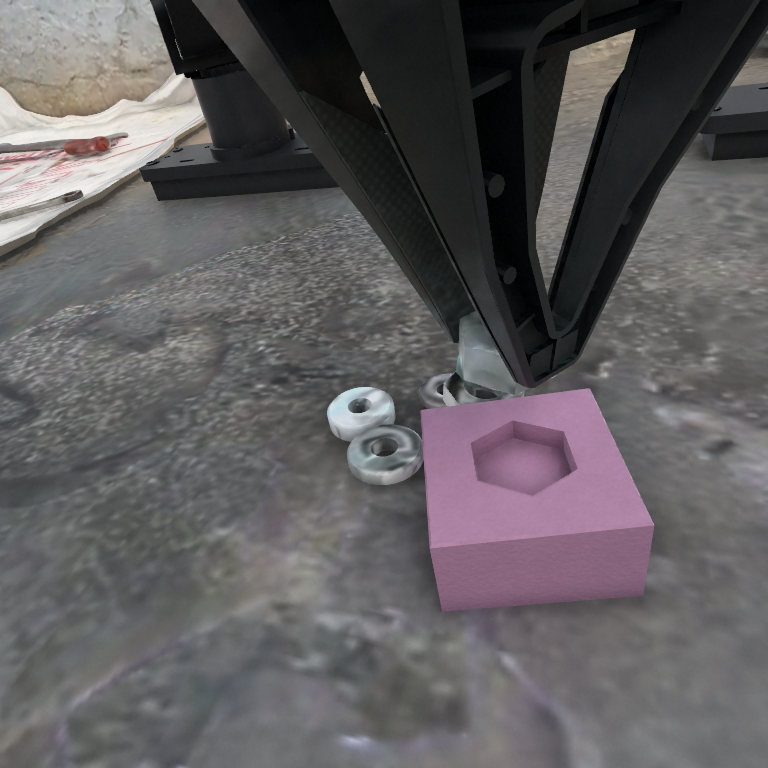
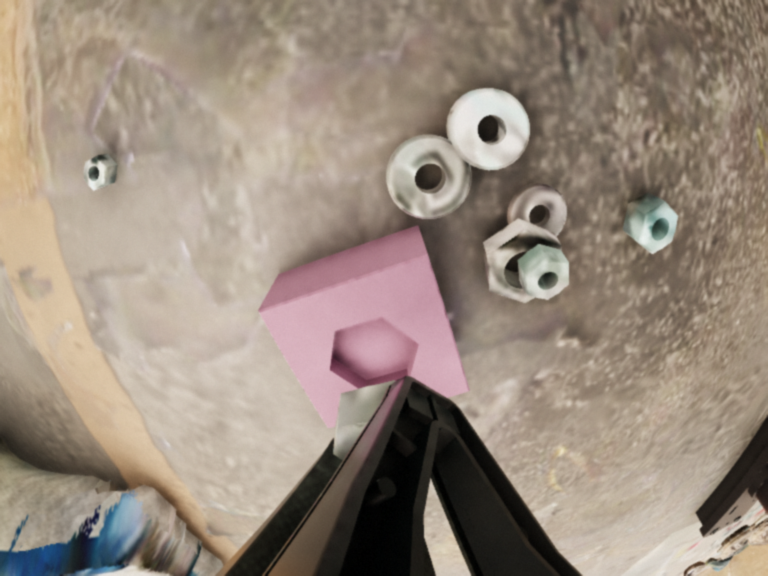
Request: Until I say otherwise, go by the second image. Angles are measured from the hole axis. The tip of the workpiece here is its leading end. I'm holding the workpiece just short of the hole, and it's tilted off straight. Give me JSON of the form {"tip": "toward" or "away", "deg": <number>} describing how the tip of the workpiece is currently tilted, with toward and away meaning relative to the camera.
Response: {"tip": "toward", "deg": 7}
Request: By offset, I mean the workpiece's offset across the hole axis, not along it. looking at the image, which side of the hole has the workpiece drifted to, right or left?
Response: right
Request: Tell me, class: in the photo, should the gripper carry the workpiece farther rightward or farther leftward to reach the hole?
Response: It should carry it farther leftward.
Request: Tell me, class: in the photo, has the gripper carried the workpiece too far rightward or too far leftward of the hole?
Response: It has carried it too far rightward.
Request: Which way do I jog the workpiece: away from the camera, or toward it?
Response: away
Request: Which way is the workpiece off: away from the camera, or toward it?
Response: toward
